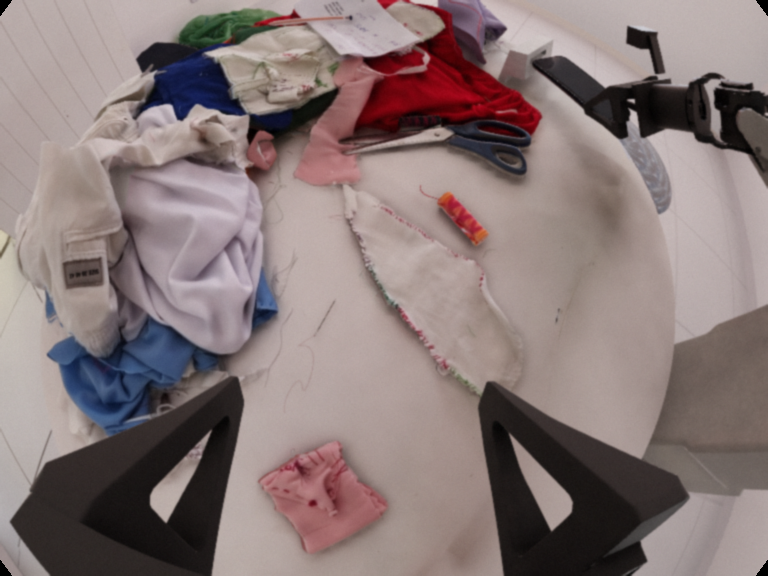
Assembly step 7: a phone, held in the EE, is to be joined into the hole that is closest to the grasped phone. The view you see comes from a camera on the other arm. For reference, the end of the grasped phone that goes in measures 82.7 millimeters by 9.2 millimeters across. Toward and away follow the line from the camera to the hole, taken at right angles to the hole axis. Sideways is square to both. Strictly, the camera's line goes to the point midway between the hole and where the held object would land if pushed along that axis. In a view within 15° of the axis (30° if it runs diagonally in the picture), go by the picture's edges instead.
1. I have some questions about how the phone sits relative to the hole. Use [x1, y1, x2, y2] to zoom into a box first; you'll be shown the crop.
[510, 10, 640, 140]
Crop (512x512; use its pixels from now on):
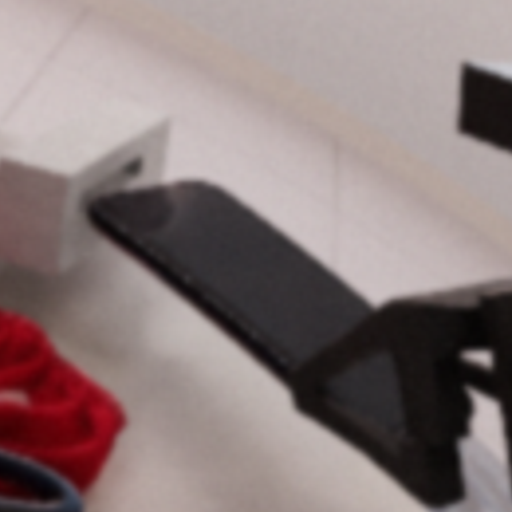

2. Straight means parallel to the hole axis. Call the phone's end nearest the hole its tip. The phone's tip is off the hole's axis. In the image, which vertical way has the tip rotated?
Up

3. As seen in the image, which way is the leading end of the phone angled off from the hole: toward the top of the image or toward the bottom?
top

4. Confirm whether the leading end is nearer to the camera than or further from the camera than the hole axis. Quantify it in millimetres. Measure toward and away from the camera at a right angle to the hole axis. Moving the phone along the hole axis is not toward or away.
Can't tell exactly from this view: somewhere between 16 mm nearer and 9 mm further. I'd look again from closer, or from another side.

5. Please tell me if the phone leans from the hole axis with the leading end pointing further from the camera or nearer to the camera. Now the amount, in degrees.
20° further

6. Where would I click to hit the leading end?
[140, 193]

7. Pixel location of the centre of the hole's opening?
[111, 184]

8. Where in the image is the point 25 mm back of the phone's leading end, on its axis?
[183, 224]

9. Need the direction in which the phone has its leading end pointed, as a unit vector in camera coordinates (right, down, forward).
[-0.45, -0.82, 0.35]

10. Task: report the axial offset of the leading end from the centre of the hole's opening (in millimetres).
13

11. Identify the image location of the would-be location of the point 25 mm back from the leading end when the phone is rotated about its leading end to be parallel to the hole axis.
[197, 212]

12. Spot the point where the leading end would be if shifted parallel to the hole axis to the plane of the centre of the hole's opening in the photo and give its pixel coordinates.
[111, 183]

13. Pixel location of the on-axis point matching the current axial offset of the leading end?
[141, 193]
